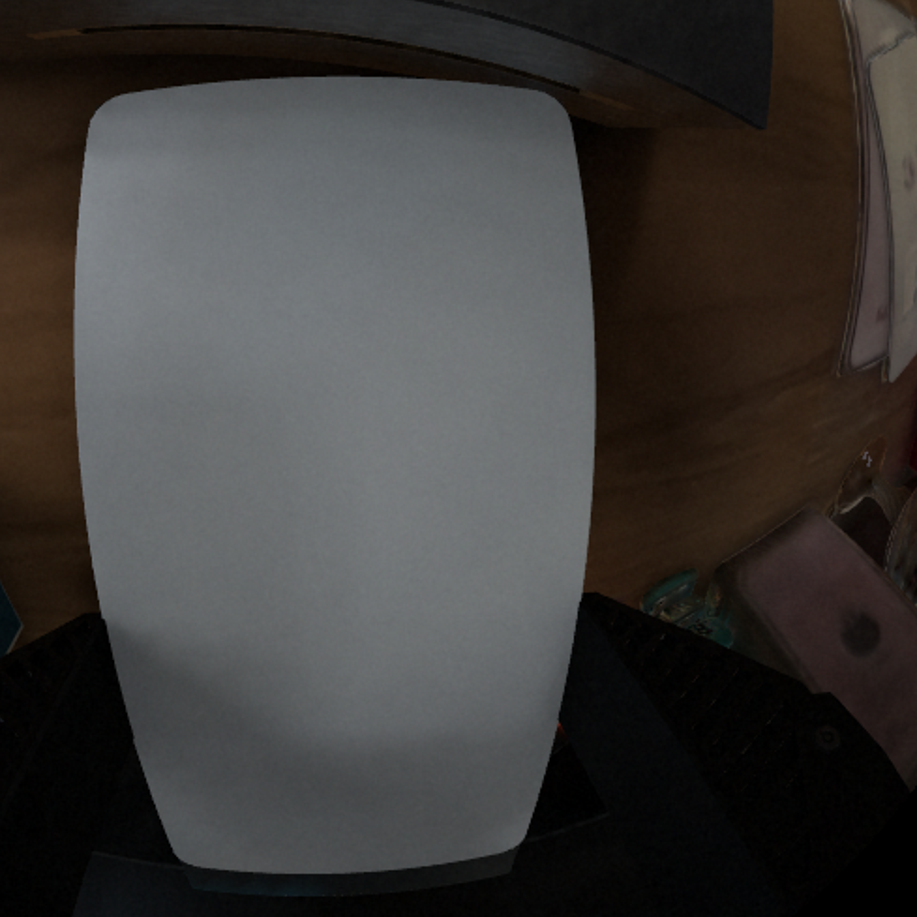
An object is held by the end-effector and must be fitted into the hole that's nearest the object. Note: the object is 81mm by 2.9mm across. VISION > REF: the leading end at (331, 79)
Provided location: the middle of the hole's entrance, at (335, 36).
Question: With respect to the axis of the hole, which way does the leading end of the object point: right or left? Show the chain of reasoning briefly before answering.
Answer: Leading end at (331, 79)
50 mm back along its center line: (339, 394)
If it were straight, that would be at (297, 363)
The difference has a component of 39.0 px right
At about 6.15 px/mm, that's 39.0 / 6.15 = 6.3 mm
Its tail end leans asin(6.3 / 50) = 7° that way, so its leading end points left
Answer: Left
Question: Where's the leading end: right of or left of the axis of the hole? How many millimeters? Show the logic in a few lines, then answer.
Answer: Leading end at (331, 79), hole at (335, 36)
Gap along the axis ≈ 5.8 mm
Pushed straight in, it lands at (336, 47)
Its miss has a component of 2.3 px right
Scale that way ≈ 6.5 px/mm
Offset = 2.3 / 6.5 = 0.4 mm
Answer: 0.4 mm right
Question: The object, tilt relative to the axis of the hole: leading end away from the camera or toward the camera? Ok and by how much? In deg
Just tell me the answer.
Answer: 23° away
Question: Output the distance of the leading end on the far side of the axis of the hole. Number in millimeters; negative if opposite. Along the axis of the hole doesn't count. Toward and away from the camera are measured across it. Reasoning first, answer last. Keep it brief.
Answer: Leading end at (331, 79), hole at (335, 36)
Gap along the axis ≈ 5.8 mm
Pushed straight in, it lands at (336, 47)
Its miss has a component of 10.8 px away from the camera
Scale that way ≈ 1.47 px/mm
Offset = 10.8 / 1.47 = 7.3 mm
Answer: 7.3
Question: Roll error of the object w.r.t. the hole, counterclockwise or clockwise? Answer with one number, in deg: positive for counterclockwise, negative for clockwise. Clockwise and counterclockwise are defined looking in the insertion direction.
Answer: 2
